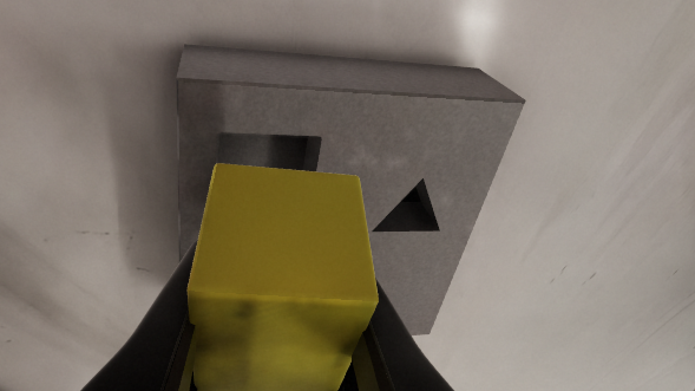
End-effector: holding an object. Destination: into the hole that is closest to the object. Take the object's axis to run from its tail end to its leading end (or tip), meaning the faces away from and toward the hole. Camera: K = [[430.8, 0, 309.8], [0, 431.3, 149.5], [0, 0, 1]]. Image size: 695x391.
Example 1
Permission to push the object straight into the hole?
Not yet. Tilt the object's tail end 9° to the right and 9° nearer to the camera, pivoting on its leading end. Shift the object 2.2 mm to the left and 12.9 mm further from the camera. Then guide it straight in.
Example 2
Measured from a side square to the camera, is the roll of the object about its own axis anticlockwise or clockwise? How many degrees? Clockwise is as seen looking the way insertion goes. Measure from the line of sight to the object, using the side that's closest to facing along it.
4° clockwise
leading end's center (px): [275, 253]
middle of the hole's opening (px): [262, 214]
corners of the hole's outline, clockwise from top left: [217, 132], [322, 136], [298, 278], [211, 281]
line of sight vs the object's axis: 54°
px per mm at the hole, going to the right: 3.1
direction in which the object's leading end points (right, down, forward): [-0.02, -0.65, 0.76]
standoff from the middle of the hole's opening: 31.4 mm
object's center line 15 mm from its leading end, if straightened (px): [283, 302]
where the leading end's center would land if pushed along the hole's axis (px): [264, 180]
